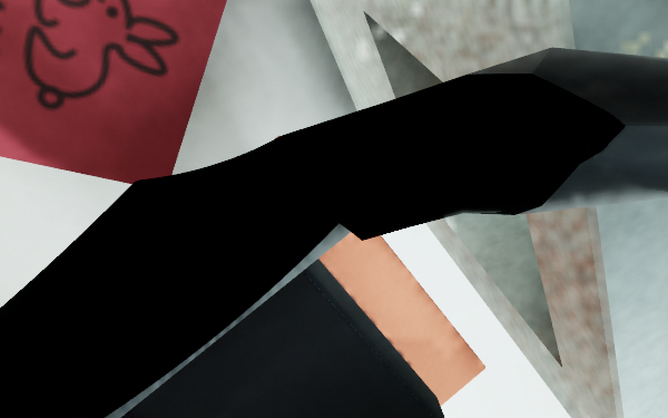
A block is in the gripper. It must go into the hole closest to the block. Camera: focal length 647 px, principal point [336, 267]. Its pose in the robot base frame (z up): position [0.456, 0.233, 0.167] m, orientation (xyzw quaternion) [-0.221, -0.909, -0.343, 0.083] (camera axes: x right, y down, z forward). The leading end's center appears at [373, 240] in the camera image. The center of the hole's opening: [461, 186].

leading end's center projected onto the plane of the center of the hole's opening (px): [442, 202]

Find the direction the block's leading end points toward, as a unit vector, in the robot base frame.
[-0.97, -0.18, -0.14]
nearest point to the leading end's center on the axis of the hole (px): [377, 232]
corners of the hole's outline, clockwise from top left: [362, 9], [508, 141], [562, 368], [437, 210]

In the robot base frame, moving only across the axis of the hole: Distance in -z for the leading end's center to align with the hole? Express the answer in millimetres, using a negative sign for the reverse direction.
-17.5

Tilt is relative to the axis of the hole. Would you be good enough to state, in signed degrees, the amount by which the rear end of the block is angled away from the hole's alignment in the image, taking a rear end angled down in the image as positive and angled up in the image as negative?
+12°

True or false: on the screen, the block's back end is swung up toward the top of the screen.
False

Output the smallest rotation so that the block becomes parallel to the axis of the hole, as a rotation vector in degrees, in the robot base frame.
[0, 8, -9]

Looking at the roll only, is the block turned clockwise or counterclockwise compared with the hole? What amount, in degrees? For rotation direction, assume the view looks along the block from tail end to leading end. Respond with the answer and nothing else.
counterclockwise, 19°

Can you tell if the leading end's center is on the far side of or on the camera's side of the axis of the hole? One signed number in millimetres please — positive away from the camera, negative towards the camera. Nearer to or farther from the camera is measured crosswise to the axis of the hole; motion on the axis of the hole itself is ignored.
23.8

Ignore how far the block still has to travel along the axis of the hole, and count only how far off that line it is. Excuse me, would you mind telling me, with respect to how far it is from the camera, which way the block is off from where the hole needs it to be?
Too far from the camera
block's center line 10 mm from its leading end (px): [337, 271]
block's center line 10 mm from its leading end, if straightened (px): [331, 263]

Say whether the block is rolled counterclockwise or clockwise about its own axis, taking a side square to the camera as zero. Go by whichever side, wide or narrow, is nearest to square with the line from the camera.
clockwise
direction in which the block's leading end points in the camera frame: [0.76, -0.65, -0.01]

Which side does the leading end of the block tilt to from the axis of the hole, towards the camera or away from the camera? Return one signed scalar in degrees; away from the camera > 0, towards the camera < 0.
0

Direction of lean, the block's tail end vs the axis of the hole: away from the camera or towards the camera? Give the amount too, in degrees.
0°
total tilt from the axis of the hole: 12°
